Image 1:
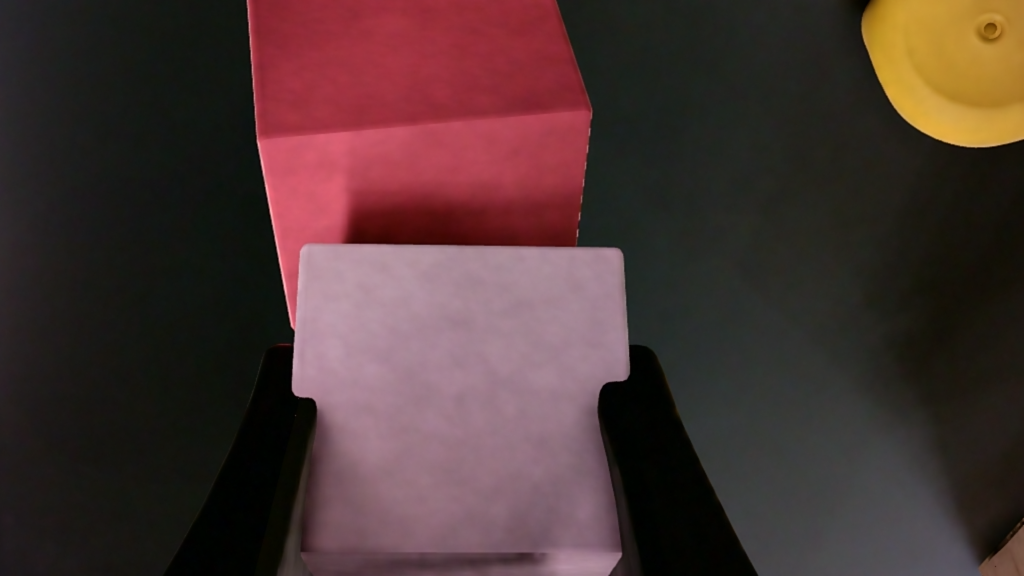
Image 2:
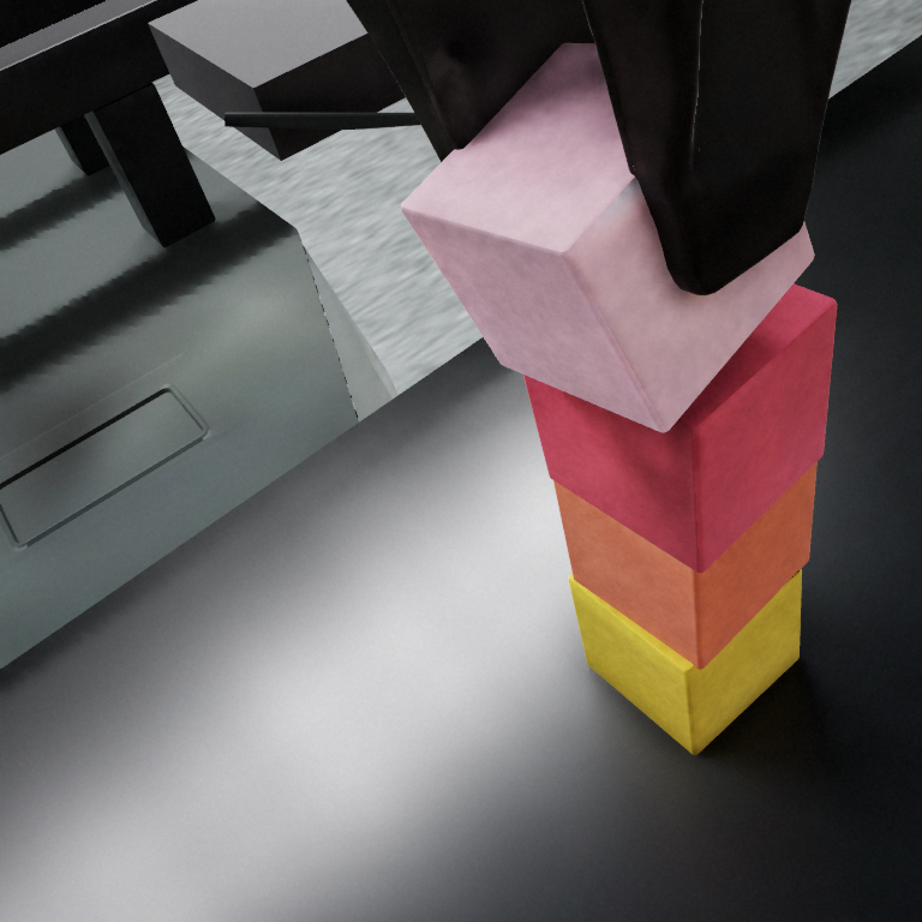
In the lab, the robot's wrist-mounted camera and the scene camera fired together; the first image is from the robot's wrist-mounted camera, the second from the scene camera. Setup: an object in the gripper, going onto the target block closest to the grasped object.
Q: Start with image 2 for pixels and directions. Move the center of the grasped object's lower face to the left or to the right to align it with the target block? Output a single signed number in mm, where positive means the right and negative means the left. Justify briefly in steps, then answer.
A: Leading end at (649, 315), target block at (671, 318)
Gap along the axis ≈ 6.3 mm
Pushed straight on, it lands at (652, 348)
Its miss has a component of 21.0 px to the left
Scale that way ≈ 6.57 px/mm
Offset = 21.0 / 6.57 = 3.2 mm
So: 3.2
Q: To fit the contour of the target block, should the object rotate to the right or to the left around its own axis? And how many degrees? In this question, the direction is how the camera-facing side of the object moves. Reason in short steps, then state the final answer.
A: Across its leading end, its midline runs from (575, 399) to (720, 235)
Matched to the target block, that would run from (575, 400) to (719, 235)
So it's rolled about 0°
So: 0 degrees
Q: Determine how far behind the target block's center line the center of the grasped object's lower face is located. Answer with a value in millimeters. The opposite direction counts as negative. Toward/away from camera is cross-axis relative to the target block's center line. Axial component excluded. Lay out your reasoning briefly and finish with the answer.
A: Image 2: leading end at (649, 315), target block at (671, 318)
Image 1: leading end at (459, 306), target block at (432, 231)
Let g be the gap along the axis, d the offset away from image 2's camera, and s the offset to the right in image 2
s ≈ -3.2 mm
In image 2 it looks 0.8 mm out along the axis: 0.79 g + 0.62 d + 0.01 s = 0.8
In image 1 it looks 9.5 mm out along the axis: 0.77 g - 0.51 d - 0.4 s = 9.5
Solving: g = 6.3 mm, d = -6.6 mm
So: -6.6
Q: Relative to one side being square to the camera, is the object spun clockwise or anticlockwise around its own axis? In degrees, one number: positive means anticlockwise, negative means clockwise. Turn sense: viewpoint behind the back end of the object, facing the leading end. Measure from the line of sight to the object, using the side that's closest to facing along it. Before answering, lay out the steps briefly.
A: Across its leading end, its midline runs from (575, 399) to (720, 235)
Square to the camera, that would run from (545, 368) to (759, 259)
So it's rolled about 33° anticlockwise
So: 33
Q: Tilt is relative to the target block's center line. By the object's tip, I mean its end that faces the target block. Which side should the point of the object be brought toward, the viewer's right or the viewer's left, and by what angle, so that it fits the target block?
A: The viewer's left, 15°
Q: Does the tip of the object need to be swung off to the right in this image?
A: No.
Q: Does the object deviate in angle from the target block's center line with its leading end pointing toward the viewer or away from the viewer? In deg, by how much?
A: Away, 4 degrees
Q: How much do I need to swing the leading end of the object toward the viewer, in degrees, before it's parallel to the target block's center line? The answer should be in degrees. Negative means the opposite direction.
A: 4
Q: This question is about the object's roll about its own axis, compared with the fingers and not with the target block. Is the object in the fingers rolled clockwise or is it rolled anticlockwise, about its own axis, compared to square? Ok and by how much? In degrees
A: Clockwise, 1 degree
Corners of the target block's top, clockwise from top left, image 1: (254, 139), (597, 106), (572, 303), (291, 336)
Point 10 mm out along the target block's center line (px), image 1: (443, 297)
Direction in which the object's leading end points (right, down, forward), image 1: [-0.02, -0.91, 0.41]
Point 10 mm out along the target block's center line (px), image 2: (666, 266)
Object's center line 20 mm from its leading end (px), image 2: (598, 214)
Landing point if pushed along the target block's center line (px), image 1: (451, 266)
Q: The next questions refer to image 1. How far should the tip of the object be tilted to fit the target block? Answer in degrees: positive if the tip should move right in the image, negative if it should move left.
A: -10°
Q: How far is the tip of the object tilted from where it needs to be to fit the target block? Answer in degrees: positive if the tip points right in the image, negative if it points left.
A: +10°
